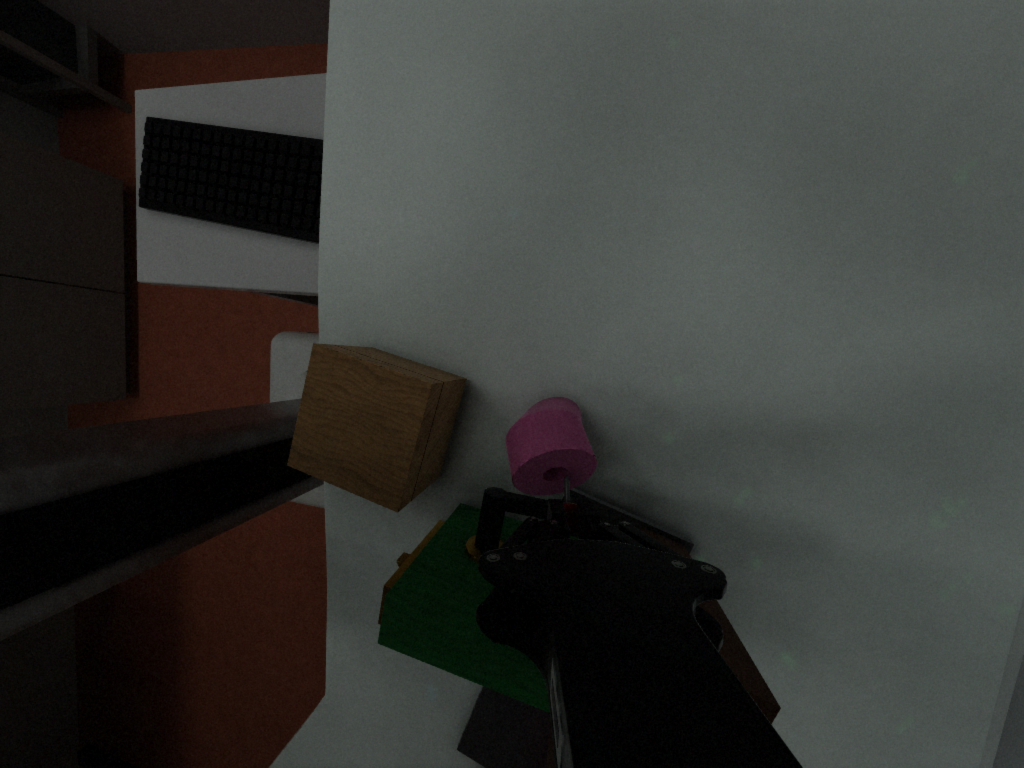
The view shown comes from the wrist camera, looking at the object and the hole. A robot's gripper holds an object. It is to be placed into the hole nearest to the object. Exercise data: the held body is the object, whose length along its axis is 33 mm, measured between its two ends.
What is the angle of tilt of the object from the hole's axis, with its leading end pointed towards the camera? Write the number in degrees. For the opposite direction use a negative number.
+13.3

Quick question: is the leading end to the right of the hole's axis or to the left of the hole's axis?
Right

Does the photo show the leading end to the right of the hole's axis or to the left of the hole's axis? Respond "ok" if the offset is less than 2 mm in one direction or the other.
Right

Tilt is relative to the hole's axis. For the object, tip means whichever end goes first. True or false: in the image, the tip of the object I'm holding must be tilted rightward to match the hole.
False

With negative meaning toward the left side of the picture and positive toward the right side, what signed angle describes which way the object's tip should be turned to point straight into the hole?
-15.1°

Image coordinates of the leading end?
(566,475)

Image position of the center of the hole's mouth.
(555,474)

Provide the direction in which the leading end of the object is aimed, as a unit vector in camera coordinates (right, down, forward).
[0.05, -0.86, 0.50]

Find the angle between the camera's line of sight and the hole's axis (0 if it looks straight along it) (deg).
61.7 degrees

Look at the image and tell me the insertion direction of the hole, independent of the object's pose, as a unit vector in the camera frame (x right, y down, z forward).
[-0.16, -0.68, 0.72]

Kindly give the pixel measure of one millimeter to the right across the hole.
1.6

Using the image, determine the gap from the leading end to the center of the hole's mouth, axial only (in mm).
2.6 mm

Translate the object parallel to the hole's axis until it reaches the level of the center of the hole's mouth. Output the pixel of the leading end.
(565,471)

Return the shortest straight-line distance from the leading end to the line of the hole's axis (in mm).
6.6 mm
